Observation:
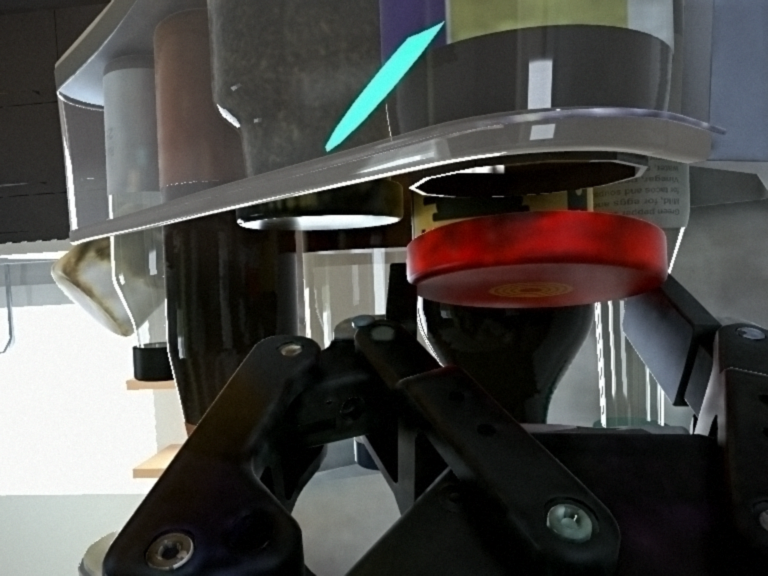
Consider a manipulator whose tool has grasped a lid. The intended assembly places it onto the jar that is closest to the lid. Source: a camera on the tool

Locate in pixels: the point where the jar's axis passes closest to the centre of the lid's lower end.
(525, 248)
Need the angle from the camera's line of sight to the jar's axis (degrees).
83
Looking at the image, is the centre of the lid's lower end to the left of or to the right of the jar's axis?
right
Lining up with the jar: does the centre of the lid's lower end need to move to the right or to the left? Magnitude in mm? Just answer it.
1 mm left
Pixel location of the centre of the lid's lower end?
(529, 248)
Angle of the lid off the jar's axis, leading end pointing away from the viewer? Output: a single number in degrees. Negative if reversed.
13
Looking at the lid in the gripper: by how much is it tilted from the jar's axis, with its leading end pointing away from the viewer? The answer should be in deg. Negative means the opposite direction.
13
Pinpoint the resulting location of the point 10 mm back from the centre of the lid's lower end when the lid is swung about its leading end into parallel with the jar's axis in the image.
(530, 287)
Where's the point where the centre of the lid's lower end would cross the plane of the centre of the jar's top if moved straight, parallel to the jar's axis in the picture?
(526, 185)
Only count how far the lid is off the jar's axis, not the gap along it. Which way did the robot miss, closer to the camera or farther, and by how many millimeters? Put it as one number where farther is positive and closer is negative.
+5 mm
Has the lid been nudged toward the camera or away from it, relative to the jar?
Away from it
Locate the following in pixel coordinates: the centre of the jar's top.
(523, 183)
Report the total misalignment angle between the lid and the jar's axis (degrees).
13
